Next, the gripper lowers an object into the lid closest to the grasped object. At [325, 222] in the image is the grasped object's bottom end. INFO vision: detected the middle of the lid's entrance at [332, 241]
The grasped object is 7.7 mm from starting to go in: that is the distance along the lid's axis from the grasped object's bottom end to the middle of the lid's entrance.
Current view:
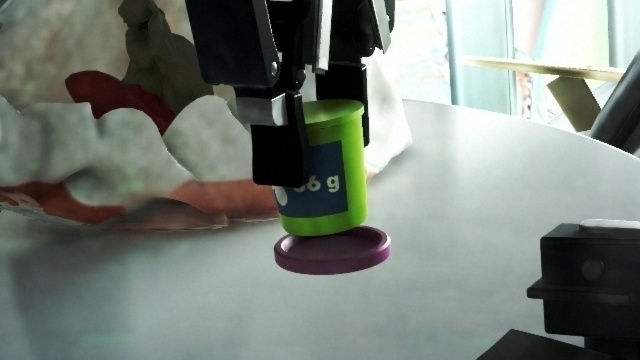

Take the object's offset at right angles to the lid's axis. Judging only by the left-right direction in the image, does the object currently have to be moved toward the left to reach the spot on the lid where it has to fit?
No
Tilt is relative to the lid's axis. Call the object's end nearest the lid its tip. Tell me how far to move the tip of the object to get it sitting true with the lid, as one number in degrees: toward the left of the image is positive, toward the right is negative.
4°
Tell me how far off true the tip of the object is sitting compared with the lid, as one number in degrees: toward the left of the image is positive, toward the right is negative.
-4°
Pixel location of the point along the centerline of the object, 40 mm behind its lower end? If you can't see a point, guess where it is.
[311, 128]
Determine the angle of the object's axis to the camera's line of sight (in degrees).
75 deg
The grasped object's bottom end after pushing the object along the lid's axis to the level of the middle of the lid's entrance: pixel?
[326, 240]
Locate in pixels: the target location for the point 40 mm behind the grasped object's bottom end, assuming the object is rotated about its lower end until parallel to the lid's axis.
[317, 127]
